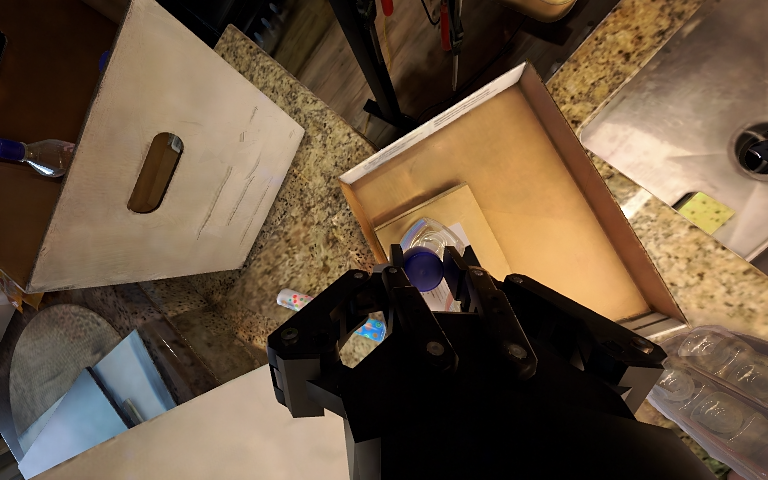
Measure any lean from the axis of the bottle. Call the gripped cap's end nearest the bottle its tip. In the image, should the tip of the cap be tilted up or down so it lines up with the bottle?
down

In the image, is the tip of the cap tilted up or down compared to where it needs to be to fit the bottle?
up

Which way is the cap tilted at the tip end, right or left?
Left

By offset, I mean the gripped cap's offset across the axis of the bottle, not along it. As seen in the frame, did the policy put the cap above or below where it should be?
Below

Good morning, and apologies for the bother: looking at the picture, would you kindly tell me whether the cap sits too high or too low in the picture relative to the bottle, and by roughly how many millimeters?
Too low, by 5 mm

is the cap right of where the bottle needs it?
no
